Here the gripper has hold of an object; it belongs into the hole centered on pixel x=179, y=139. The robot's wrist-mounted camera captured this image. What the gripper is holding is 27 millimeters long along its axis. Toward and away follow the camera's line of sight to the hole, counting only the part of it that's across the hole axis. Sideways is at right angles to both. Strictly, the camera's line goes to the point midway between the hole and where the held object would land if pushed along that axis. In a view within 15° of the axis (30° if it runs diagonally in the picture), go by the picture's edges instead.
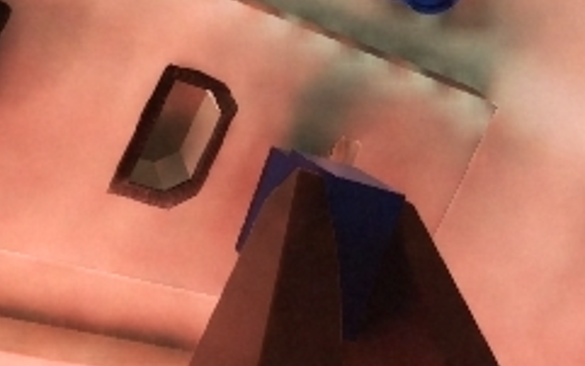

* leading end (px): [276, 203]
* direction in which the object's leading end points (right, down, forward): [-0.46, -0.05, 0.88]
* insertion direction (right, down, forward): [-0.39, -0.23, 0.89]
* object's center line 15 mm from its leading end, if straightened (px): [304, 250]
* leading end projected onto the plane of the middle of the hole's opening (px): [268, 189]
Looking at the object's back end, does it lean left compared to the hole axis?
no
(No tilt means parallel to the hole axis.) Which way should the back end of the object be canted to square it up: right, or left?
It should be canted left.
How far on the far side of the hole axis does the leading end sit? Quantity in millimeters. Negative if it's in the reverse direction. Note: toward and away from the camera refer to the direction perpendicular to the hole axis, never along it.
+16
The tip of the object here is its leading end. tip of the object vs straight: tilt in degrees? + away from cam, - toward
+7.2°
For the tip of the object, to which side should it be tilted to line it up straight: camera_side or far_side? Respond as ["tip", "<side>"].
["tip", "camera_side"]
